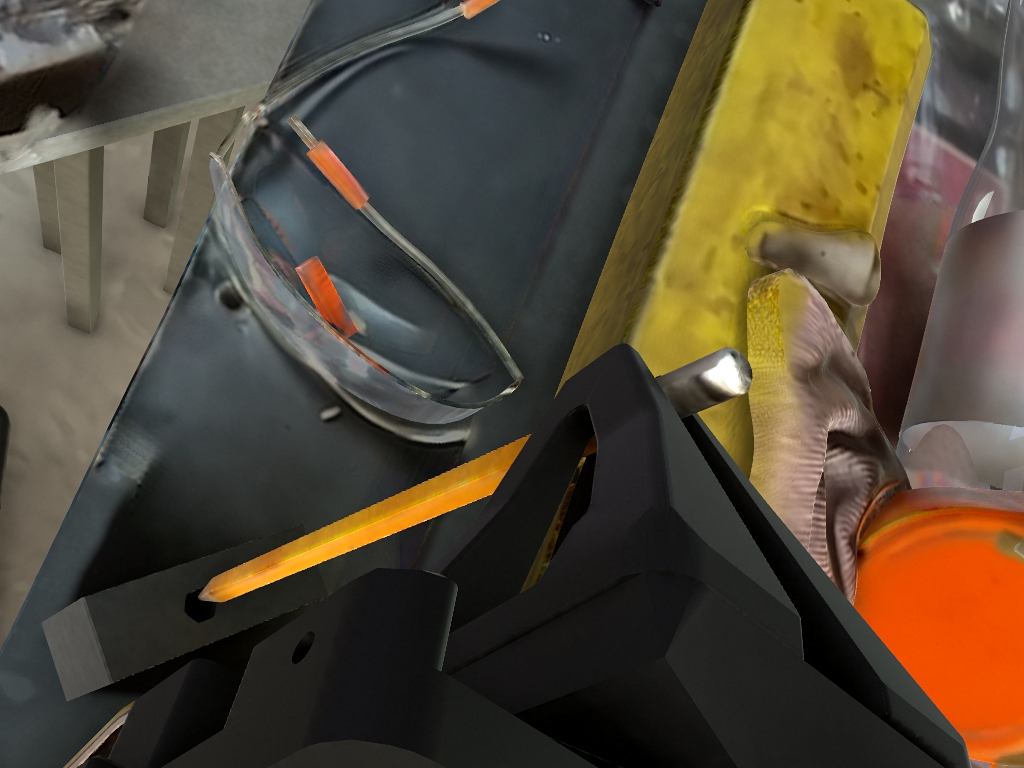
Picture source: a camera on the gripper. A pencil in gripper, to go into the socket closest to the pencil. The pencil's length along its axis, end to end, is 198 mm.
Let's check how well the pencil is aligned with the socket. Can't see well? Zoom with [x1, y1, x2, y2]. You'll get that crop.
[150, 550, 250, 650]
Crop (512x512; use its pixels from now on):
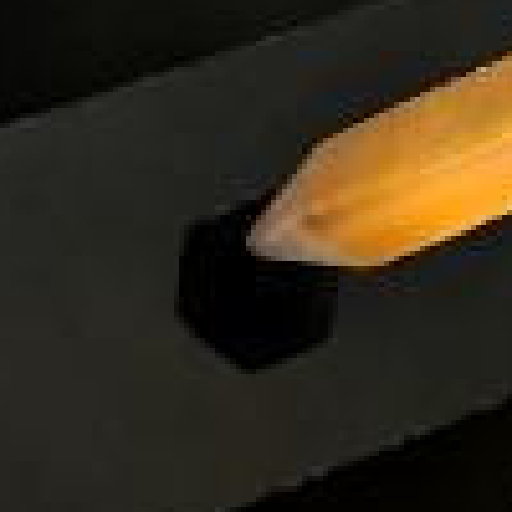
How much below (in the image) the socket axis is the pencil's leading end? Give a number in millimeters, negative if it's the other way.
-2.0
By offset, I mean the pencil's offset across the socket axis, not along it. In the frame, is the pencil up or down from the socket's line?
It's up from the line in the frame.
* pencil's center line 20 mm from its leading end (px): [399, 182]
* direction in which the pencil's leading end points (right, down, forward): [-0.62, 0.32, 0.71]
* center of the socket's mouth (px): [259, 281]
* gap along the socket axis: 1.8 mm
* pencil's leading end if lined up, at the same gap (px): [271, 275]
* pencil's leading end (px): [251, 245]
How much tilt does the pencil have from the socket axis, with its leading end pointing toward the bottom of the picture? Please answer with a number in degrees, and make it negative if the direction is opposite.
-1.3
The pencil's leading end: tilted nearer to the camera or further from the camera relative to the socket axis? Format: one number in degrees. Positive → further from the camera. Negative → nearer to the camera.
0.7
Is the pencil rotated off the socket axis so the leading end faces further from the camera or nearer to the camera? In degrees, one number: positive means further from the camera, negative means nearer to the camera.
0.7
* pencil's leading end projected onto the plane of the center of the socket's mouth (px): [238, 252]
